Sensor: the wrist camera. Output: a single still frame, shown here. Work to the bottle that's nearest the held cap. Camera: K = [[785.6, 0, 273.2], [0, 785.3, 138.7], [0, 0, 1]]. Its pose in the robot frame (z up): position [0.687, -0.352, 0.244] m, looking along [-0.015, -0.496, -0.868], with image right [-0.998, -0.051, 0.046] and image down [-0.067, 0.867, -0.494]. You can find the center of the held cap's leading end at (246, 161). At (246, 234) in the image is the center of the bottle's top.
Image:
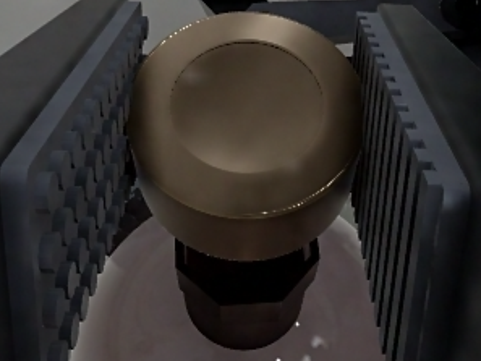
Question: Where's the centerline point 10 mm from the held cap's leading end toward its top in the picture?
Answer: (246, 123)
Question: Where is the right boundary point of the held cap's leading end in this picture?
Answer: (353, 164)
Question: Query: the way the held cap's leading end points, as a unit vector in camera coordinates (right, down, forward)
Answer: [-0.03, 0.49, 0.87]
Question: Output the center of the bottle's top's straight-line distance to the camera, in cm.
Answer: 12.4 cm
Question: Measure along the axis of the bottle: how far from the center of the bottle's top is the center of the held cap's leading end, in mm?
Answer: 20.1 mm
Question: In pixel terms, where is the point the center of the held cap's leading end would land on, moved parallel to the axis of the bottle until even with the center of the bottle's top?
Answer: (244, 221)
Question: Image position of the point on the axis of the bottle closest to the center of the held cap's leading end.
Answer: (249, 176)
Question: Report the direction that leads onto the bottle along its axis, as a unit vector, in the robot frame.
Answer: [0.00, 0.00, -1.00]
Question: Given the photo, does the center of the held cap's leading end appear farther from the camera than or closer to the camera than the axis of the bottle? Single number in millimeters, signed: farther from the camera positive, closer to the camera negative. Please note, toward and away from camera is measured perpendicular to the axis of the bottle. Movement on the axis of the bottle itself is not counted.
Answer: 2.3
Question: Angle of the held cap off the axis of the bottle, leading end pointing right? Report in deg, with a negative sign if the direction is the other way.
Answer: 1
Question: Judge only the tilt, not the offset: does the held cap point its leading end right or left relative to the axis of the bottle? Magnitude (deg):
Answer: right, 1°
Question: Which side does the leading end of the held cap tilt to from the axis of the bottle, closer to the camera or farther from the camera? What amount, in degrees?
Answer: 0°
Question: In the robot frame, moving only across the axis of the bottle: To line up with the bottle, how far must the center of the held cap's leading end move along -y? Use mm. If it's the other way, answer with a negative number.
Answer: -2.3
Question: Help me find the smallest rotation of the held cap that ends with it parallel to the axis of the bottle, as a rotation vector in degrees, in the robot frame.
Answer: [0, -1, 0]
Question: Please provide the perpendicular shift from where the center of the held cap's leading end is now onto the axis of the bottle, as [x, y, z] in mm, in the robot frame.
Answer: [-0.6, 2.3, 0.0]
